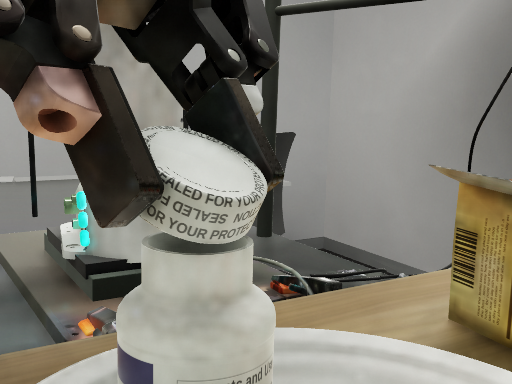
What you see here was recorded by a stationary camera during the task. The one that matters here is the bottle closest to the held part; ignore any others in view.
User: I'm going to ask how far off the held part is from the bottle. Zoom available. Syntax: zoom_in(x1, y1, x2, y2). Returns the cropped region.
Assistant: zoom_in(70, 90, 290, 310)
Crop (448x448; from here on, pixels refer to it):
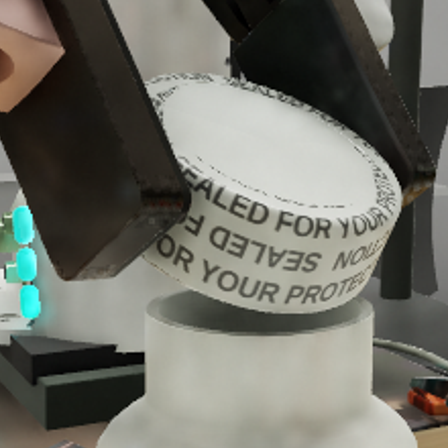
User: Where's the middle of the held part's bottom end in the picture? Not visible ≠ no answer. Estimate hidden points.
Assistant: (233, 233)
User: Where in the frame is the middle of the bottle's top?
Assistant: (260, 305)
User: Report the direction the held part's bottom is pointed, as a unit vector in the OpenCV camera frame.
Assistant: [-0.39, 0.82, 0.41]
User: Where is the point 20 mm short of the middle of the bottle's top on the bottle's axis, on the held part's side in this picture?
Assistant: (262, 165)
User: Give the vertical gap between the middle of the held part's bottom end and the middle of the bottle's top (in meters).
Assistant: 0.0101 m
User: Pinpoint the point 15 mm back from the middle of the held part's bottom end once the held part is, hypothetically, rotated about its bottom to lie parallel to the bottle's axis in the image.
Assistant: (234, 127)
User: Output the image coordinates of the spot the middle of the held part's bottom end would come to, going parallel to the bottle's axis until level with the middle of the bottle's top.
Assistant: (232, 303)
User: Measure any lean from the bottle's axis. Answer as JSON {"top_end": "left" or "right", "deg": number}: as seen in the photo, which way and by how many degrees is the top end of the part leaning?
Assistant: {"top_end": "right", "deg": 19.5}
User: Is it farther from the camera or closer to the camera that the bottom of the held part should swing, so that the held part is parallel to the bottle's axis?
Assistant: closer
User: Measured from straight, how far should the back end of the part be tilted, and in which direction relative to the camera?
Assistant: 19.6°, away from the camera
